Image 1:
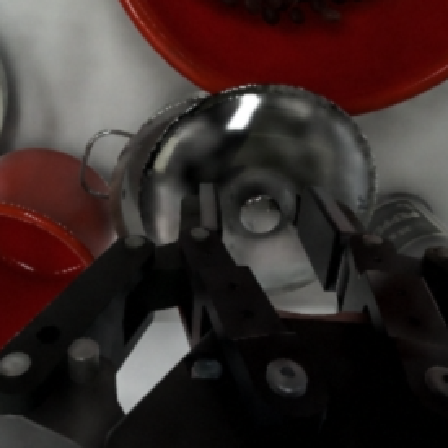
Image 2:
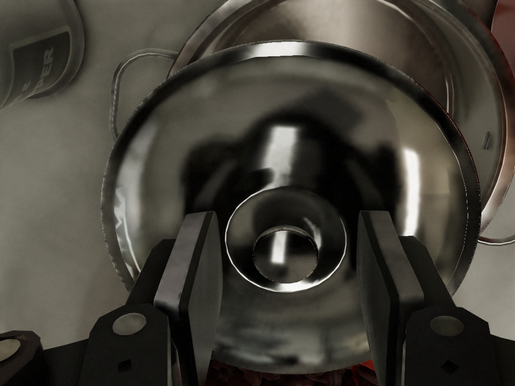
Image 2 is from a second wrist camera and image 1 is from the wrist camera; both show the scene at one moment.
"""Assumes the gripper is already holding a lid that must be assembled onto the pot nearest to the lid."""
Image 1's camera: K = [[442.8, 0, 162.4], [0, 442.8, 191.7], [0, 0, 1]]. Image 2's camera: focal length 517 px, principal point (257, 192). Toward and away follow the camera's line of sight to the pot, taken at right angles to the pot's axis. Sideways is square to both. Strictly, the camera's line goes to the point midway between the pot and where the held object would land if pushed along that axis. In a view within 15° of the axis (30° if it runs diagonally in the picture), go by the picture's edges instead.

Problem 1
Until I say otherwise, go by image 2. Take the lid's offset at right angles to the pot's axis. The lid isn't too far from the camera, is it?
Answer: Yes, it is.
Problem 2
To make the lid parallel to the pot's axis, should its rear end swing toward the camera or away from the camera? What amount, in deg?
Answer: 0°
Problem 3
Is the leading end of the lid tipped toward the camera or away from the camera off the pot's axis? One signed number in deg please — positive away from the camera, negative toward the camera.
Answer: 0
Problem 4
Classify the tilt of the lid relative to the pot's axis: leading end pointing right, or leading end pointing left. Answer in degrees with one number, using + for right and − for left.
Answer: -1
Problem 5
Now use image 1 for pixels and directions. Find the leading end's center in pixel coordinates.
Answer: (255, 202)
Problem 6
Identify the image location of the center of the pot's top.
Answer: (218, 203)
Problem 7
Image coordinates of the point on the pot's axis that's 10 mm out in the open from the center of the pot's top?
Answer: (220, 213)
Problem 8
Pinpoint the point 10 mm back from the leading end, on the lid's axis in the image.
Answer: (260, 213)
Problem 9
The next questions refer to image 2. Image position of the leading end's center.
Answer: (286, 231)
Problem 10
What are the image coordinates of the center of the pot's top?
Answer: (331, 156)
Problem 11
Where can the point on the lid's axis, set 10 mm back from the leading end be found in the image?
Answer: (285, 252)
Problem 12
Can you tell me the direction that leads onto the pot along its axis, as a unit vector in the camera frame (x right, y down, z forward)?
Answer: [0.09, -0.44, 0.90]
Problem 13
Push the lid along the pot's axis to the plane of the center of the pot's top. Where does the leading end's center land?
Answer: (289, 193)
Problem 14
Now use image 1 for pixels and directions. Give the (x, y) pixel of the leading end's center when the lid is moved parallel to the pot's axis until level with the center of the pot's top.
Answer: (246, 180)
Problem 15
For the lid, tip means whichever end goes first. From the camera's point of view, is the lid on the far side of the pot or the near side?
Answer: The near side
